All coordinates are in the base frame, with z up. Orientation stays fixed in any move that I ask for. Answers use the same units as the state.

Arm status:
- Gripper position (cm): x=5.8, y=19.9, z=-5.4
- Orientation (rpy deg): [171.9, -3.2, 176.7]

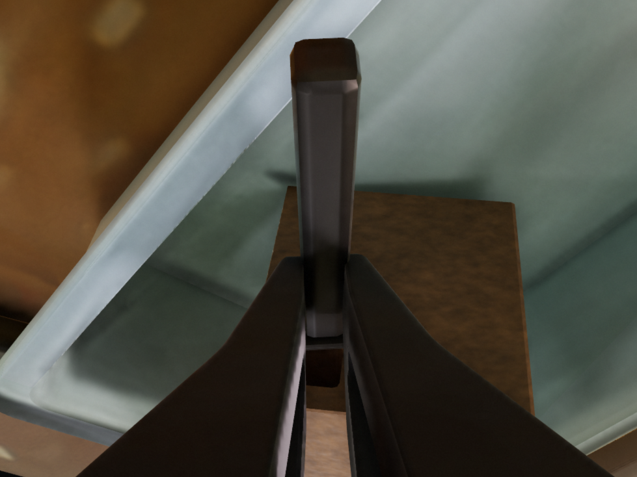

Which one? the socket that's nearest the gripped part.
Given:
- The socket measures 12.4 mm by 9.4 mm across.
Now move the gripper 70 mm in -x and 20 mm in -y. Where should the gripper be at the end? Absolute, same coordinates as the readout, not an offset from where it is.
x=-1.2, y=17.9, z=-5.4
